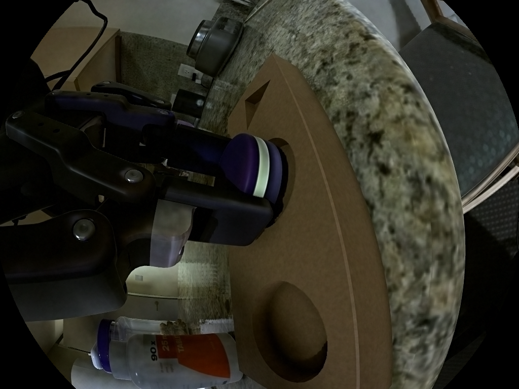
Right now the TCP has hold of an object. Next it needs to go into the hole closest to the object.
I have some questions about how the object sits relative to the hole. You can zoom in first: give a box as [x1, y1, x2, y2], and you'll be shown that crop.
[210, 100, 380, 270]
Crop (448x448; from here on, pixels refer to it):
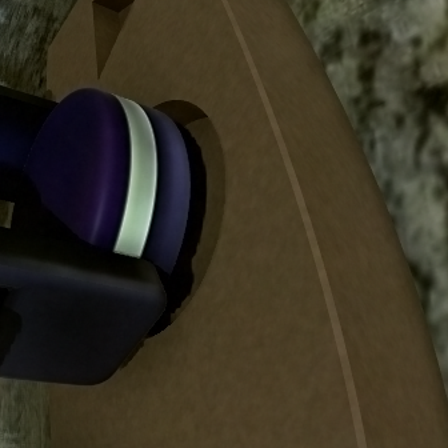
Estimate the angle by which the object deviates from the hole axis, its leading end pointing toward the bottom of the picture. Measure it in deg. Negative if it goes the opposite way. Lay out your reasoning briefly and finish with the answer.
Leading end at [120, 219]
10 mm back along its center line: [69, 207]
If it were straight, that would be at [69, 207]
The difference has a component of 0.1 px toward the bottom of the picture
At about 6.03 px/mm, that's 0.1 / 6.03 = 0.0 mm
Its back end leans asin(0.0 / 10) = 0° that way
=> 0
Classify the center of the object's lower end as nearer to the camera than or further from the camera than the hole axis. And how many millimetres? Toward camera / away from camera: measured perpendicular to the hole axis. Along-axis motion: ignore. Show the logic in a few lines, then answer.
Leading end at [120, 219], hole at [141, 217]
Gap along the axis ≈ 0.6 mm
Pushed straight in, it lands at [123, 220]
Its miss has a component of 16.9 px further from the camera
Scale that way ≈ 2.88 px/mm
Offset = 16.9 / 2.88 = 5.9 mm
=> Further, 5.9 mm
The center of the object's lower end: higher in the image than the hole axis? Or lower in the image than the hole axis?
Lower
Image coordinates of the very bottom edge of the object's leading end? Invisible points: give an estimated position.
[94, 328]
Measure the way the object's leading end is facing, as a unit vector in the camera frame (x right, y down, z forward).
[0.85, 0.18, 0.50]
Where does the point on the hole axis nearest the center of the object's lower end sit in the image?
[139, 216]
